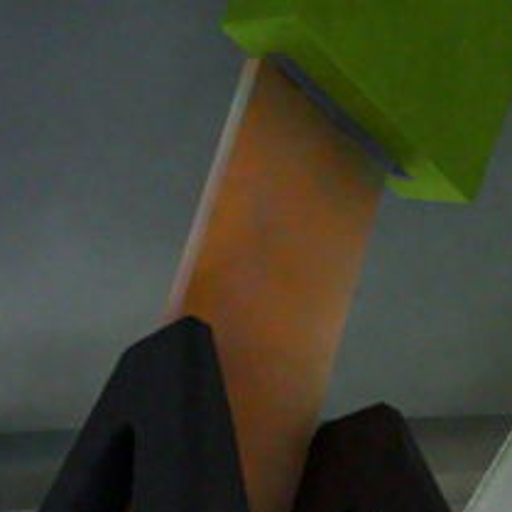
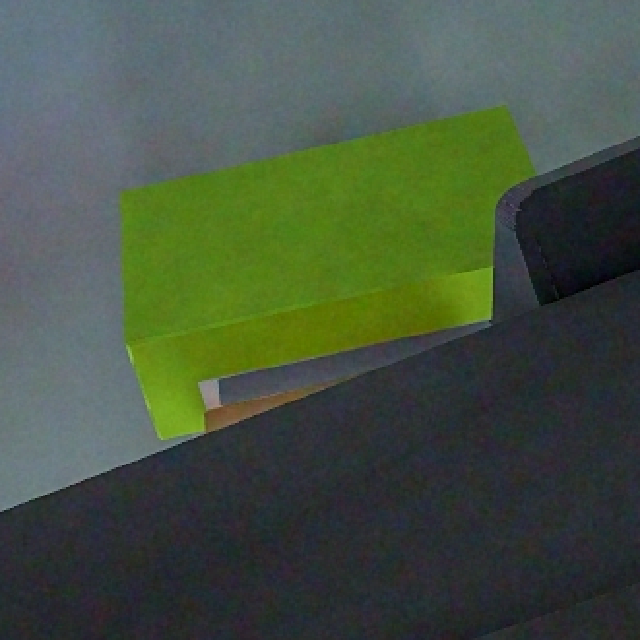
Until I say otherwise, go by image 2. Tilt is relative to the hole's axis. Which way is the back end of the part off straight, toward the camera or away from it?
Toward the camera, by 8°.
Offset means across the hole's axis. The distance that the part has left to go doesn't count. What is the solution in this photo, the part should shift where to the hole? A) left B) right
B
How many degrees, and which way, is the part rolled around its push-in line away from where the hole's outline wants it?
3° counterclockwise.
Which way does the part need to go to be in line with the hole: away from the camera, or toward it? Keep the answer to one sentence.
It needs to go toward the camera.
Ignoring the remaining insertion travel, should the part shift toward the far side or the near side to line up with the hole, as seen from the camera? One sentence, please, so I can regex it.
It should shift toward the near side.
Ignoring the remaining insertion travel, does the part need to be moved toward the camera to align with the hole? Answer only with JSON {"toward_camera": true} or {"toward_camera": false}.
{"toward_camera": true}
